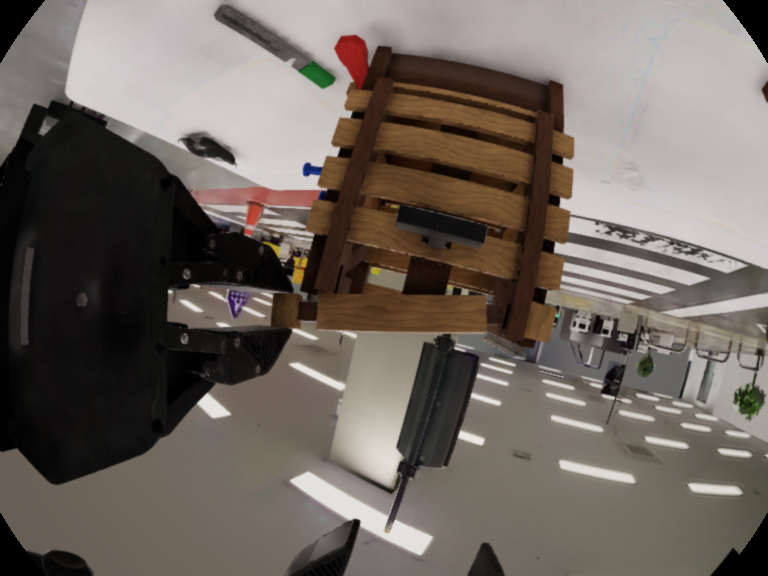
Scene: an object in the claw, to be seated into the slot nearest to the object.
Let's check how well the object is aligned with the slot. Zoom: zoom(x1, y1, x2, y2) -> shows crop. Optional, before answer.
zoom(430, 260, 540, 370)
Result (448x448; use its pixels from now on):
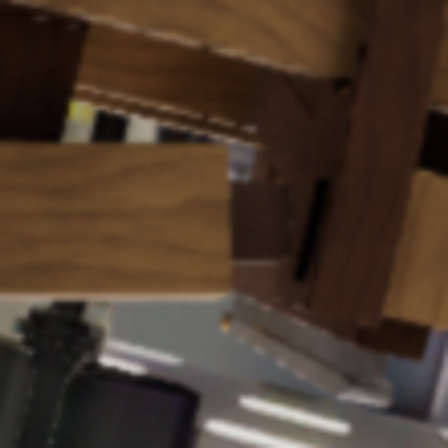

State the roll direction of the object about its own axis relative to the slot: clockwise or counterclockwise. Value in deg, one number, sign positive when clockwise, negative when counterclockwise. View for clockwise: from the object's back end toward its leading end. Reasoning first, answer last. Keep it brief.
Across its leading end, its midline runs from [289, 184] to [291, 260]
Matched to the slot, that would run from [290, 183] to [289, 260]
So it's rolled about 10° counterclockwise
Final answer: -10

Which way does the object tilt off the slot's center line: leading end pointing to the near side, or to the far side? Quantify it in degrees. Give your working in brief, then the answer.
If it were straight, the object would be seen about 75° from end-on
It's seen about 74° from end-on
Its back end leans 75 - 74 = 1° to the near side, so its leading end points to the far side
Final answer: far side, 1°

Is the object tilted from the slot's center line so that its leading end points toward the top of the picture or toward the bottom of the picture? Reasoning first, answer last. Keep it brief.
Leading end at [290, 222]
30 mm back along its center line: [92, 222]
If it were straight, that would be at [98, 175]
The difference has a component of 47.0 px toward the bottom of the picture
At about 6.87 px/mm, that's 47.0 / 6.87 = 6.8 mm
Its back end leans asin(6.8 / 30) = 13° that way, so its leading end points toward the top of the picture
Final answer: up
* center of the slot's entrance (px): [311, 229]
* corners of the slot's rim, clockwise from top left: [317, 182], [328, 182], [304, 279], [294, 276]
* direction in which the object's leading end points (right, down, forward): [0.99, 0.01, -0.11]
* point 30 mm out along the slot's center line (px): [120, 183]
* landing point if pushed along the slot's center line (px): [312, 227]
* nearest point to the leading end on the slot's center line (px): [289, 224]
